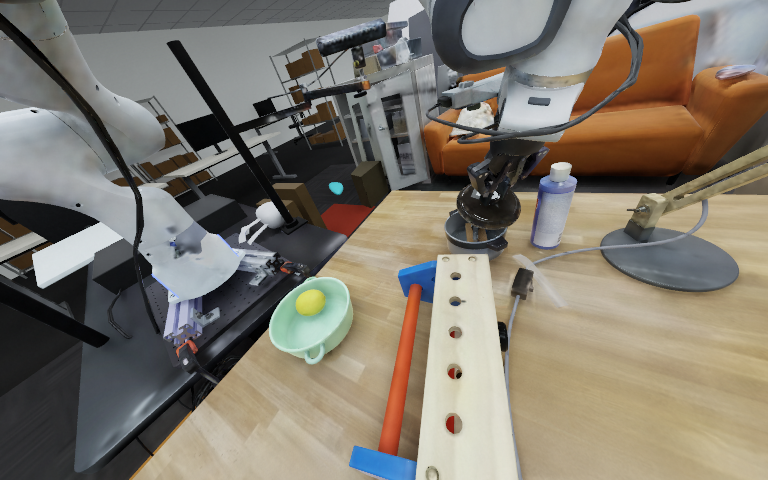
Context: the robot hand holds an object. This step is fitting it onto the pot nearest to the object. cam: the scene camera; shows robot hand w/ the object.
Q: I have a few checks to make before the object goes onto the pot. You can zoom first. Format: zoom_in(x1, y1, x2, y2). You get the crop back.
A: zoom_in(410, 150, 560, 300)
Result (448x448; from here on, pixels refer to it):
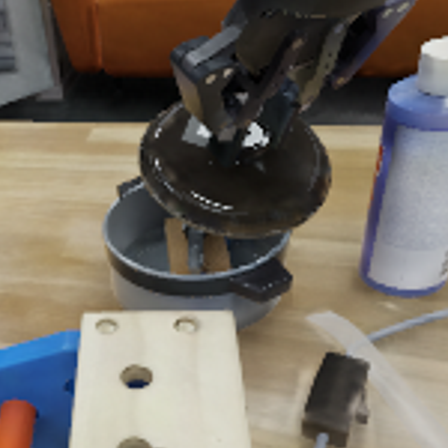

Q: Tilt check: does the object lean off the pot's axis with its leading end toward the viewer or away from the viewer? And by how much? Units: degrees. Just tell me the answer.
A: Away, 18.7 degrees

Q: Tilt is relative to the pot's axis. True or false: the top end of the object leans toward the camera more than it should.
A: True

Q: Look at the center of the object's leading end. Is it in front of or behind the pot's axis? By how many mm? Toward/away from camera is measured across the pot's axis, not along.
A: Unclear from this view: probably between 16.0 mm behind and 31.0 mm behind. A closer look or another angle would help.

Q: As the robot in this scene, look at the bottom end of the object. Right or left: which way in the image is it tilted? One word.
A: left

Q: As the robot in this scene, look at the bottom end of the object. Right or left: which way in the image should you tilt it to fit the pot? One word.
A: right
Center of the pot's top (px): (193, 219)
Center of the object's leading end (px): (230, 163)
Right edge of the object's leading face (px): (329, 173)
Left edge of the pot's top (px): (102, 221)
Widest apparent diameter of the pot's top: 192 px
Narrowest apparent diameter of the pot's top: 106 px
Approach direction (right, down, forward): [0.25, 0.76, 0.60]
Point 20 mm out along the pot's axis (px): (192, 196)
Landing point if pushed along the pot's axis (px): (230, 197)
